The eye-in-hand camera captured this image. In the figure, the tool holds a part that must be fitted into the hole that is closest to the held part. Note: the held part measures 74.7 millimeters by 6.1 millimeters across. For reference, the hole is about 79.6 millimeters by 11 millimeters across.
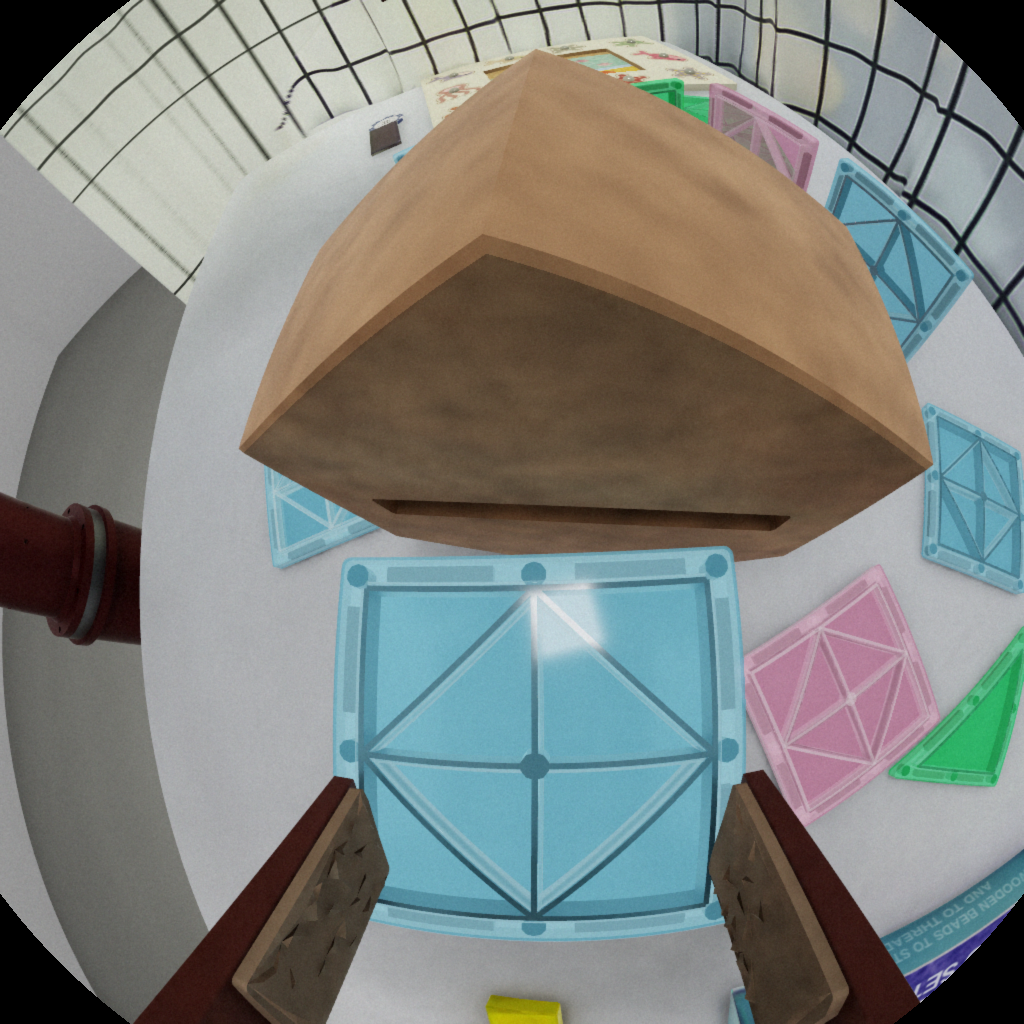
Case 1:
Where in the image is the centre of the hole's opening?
[574, 515]

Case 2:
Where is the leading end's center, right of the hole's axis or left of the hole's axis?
Left

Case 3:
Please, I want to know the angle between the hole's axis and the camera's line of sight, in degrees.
74

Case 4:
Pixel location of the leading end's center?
[534, 557]

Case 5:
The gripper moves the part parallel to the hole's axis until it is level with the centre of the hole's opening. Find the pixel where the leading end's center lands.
[538, 514]

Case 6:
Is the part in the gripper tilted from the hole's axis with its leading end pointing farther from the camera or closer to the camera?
Farther

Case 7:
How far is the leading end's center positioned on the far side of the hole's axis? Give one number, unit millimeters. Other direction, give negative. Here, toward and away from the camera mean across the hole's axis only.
+1.9

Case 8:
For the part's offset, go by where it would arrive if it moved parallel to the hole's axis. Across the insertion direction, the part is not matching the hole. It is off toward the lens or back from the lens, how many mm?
Back from the lens, 1.9 mm.

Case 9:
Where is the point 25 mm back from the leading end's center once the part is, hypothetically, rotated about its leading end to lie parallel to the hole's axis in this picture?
[519, 693]

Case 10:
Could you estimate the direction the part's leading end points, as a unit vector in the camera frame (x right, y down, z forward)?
[0.00, -0.94, 0.35]

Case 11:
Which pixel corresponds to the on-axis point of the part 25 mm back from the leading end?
[535, 695]

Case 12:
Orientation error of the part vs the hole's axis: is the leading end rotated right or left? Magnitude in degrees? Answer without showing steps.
6 degrees left

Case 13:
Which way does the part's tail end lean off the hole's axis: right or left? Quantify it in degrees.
6 degrees right

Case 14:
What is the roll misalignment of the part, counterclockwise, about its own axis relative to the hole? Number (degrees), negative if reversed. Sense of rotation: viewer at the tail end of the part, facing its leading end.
-6

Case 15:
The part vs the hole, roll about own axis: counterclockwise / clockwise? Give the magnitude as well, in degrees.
6 degrees clockwise

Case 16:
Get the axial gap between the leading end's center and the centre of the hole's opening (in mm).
8.2
